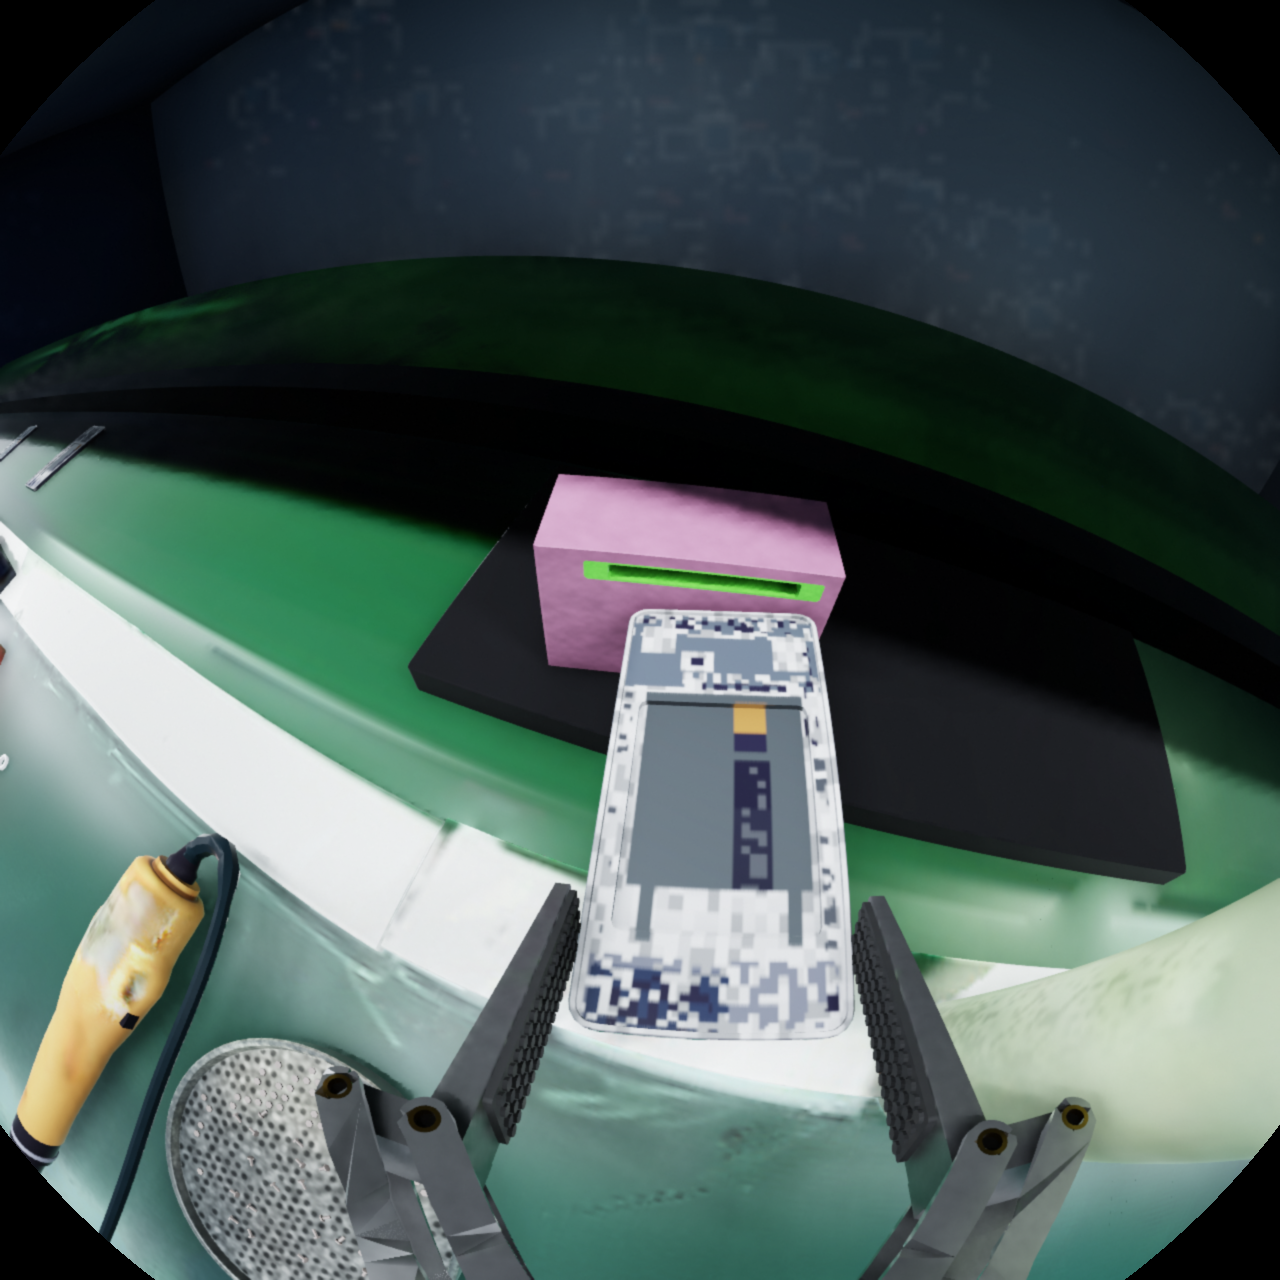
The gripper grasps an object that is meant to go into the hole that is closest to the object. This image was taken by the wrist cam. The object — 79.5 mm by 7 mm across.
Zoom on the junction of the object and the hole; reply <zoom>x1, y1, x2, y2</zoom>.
<zoom>280, 500, 980, 1200</zoom>
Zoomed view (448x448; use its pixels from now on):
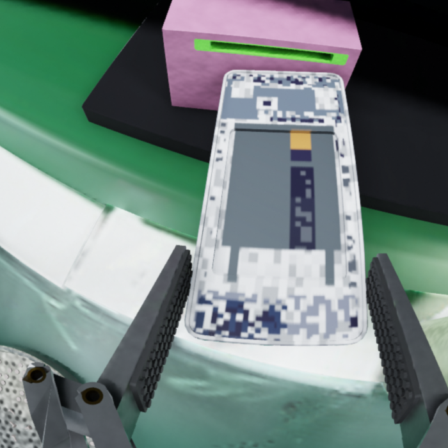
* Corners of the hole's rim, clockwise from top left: (209, 41), (334, 54), (331, 62), (209, 50)
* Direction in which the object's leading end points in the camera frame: [0.10, -0.71, 0.69]
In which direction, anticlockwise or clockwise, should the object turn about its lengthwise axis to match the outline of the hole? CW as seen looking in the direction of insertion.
Clockwise
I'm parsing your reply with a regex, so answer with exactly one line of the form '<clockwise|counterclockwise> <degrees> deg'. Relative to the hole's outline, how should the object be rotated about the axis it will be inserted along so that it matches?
clockwise 6 deg
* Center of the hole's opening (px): (272, 51)
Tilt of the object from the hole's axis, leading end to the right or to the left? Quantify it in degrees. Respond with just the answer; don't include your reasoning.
0°
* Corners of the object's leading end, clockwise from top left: (230, 68), (337, 72), (335, 79), (230, 76)
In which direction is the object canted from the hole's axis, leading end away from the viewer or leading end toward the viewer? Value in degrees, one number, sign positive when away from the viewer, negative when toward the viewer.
+4
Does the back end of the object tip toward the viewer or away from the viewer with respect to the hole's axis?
Toward
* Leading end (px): (283, 74)
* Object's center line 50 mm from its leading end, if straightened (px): (283, 137)
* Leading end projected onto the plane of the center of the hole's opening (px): (283, 71)
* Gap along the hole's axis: 2.4 mm
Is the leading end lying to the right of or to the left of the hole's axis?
Right
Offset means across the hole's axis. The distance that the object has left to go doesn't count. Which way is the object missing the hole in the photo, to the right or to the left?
It's missing it to the right.
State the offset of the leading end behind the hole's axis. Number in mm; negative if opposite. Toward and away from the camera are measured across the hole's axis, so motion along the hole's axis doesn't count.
+18.7
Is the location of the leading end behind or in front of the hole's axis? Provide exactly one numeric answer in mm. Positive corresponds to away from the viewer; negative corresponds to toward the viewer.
+18.7
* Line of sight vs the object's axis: 43°
